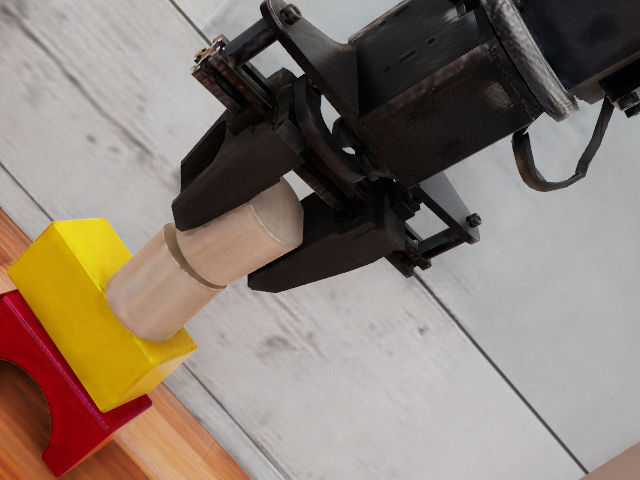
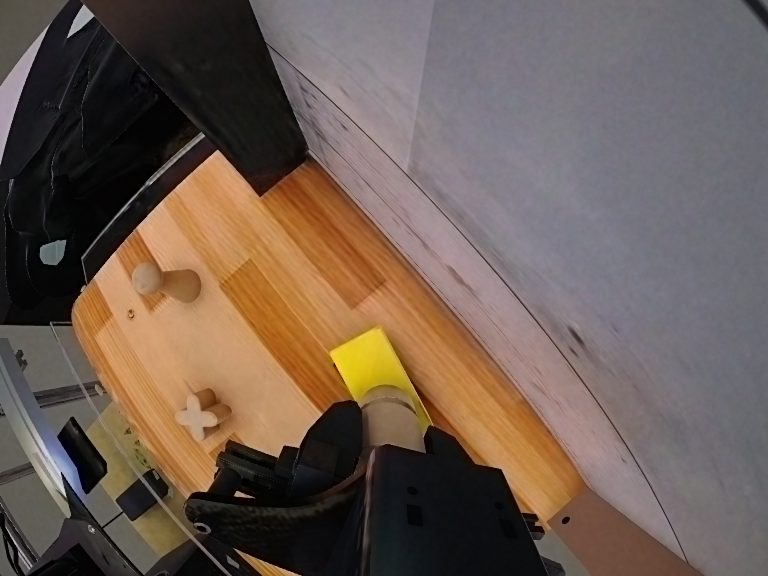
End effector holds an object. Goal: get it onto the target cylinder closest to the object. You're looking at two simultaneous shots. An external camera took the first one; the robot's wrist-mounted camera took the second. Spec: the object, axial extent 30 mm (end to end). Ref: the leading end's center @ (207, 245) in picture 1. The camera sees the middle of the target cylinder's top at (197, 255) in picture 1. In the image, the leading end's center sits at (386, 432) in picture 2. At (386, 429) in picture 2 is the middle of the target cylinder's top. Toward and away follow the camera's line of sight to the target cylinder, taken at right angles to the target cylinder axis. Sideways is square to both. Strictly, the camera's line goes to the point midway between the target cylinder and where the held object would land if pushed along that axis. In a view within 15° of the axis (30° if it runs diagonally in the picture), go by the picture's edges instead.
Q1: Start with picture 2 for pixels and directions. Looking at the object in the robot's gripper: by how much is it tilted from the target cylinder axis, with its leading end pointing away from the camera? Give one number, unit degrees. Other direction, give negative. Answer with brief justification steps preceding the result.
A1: If it were straight, the object would be seen about 18° from end-on
It's seen about 32° from end-on
Its rear end leans 32 - 18 = 14° away from the camera, so its leading end points toward the camera
Answer: -14

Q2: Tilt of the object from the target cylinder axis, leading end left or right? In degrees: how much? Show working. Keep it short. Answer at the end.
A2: Leading end at (386, 432)
10 mm back along its center line: (386, 446)
If it were straight, that would be at (386, 440)
The difference has a component of 0.6 px left
At about 2.65 px/mm, that's 0.6 / 2.65 = 0.2 mm
Its rear end leans asin(0.2 / 10) = 1° that way, so its leading end points right
Answer: Right, 1 degree
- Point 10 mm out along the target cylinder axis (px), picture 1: (218, 235)
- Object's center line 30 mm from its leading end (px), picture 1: (277, 203)
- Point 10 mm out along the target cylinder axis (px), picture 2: (386, 436)
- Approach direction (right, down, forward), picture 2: [0.00, 0.09, 1.00]
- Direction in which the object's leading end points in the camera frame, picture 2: [0.01, -0.16, 0.99]
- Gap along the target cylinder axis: 5.2 mm
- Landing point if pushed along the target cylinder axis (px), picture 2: (386, 429)
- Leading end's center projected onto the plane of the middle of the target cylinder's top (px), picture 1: (197, 255)

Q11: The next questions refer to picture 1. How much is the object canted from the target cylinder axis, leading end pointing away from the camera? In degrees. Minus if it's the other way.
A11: 11

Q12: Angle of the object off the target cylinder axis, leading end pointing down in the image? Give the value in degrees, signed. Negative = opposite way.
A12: -10

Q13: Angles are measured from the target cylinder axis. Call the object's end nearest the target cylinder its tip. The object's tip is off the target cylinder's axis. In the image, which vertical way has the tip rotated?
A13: Up
